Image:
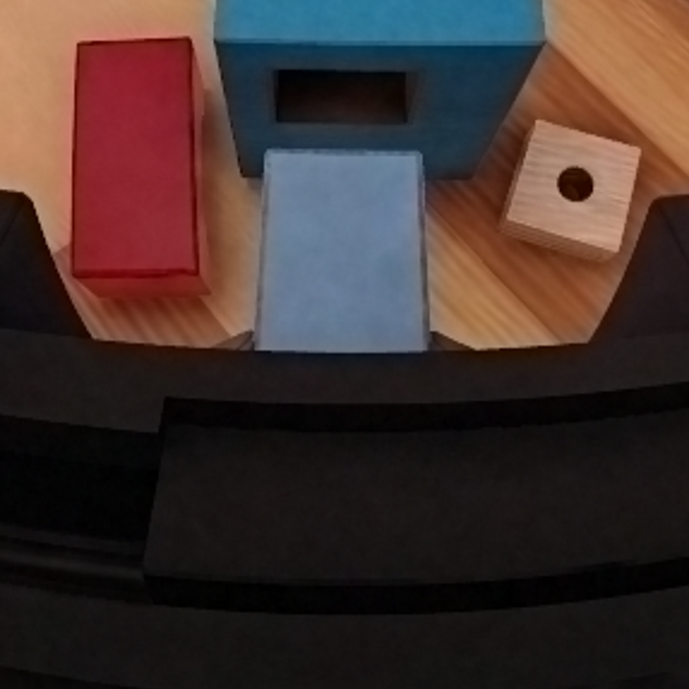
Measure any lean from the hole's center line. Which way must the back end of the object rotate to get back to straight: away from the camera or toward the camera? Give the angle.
Away from the camera, 13°
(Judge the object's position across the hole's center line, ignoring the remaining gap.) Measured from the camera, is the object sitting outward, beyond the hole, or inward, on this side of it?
Inward
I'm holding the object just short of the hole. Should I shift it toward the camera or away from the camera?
I should shift it away from the camera.
